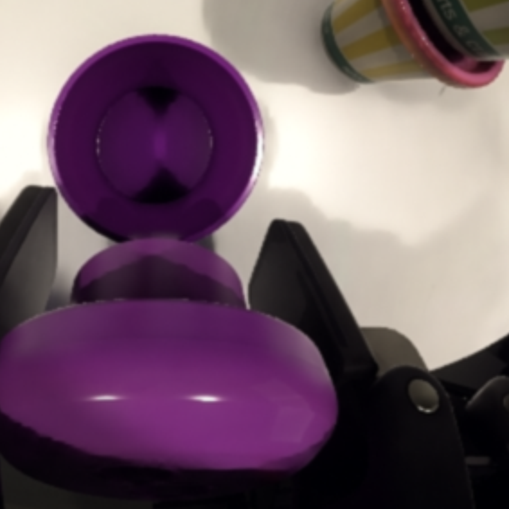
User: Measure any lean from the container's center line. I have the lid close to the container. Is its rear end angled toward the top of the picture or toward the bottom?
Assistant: Bottom
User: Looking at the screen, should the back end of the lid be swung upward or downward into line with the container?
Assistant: upward
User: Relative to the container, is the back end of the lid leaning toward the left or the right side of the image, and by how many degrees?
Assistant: Toward the left side, 2 degrees
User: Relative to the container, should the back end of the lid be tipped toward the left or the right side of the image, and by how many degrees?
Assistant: Toward the right side, 2 degrees
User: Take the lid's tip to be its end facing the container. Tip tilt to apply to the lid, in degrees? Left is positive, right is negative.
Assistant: +2°
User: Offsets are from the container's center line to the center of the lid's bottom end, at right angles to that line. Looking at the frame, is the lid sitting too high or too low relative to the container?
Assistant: Too low
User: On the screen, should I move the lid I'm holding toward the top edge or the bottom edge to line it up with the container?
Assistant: top
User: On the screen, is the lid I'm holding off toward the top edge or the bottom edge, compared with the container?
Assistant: bottom
